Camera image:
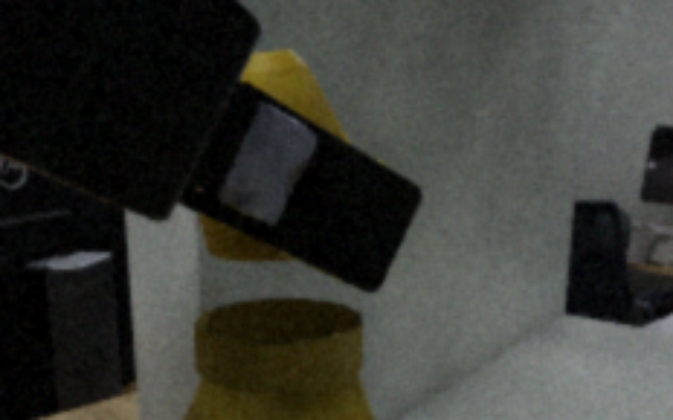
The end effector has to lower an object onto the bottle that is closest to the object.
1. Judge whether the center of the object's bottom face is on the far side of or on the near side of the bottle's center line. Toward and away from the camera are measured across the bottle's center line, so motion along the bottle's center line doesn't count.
Far side
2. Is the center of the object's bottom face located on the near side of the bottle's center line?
No
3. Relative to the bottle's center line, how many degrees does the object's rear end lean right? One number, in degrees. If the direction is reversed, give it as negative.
-9
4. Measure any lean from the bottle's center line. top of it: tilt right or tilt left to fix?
right
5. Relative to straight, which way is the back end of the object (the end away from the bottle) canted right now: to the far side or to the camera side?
Camera side
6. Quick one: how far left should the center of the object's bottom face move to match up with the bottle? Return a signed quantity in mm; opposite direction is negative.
4.6
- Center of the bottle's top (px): [281, 318]
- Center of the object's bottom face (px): [304, 232]
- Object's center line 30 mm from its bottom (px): [277, 80]
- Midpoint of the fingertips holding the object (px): [346, 225]
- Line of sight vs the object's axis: 76 deg
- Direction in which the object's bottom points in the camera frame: [0.10, 0.94, 0.34]
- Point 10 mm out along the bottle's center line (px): [280, 268]
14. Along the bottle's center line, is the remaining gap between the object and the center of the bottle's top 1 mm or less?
No
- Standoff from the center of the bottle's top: 16.0 mm
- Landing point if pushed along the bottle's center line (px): [304, 308]
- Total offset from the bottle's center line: 8.8 mm
